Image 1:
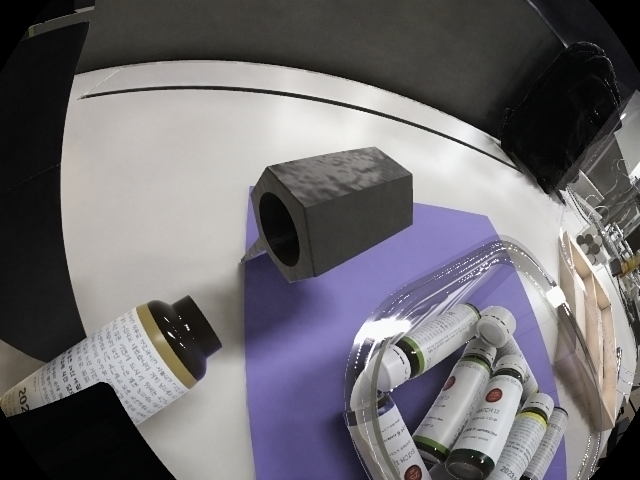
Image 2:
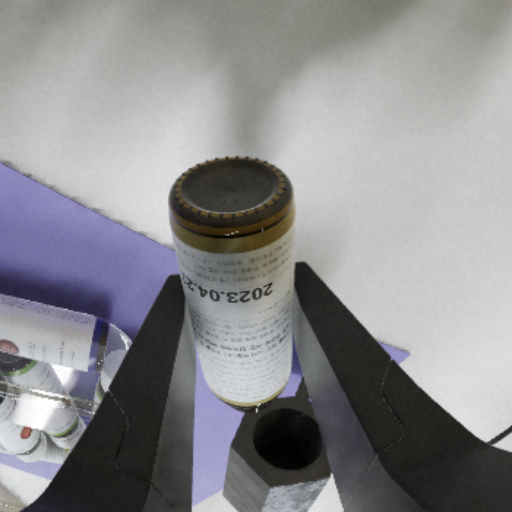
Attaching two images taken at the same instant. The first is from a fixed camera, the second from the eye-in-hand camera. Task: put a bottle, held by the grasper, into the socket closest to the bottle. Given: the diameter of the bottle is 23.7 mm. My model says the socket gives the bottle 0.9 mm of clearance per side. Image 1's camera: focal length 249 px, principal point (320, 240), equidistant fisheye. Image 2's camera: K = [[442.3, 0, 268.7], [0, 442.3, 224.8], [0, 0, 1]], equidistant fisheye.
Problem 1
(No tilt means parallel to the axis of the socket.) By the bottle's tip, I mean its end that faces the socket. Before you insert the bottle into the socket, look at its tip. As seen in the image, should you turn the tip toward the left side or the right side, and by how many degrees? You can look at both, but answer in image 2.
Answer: The left side, 7.9 degrees
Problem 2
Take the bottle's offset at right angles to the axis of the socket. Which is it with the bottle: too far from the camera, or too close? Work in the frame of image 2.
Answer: Too close to the camera, 6.1 mm.
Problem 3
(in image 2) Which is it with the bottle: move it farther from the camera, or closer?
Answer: Move it farther from the camera, 6.1 mm.
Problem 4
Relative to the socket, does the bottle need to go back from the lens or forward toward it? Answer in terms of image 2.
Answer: Back from the lens, 6.1 mm.
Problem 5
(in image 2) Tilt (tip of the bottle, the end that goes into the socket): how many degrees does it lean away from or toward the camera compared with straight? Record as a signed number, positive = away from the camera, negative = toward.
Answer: 6.6°
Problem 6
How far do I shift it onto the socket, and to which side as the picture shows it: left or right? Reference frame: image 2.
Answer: 16.3 mm to the right
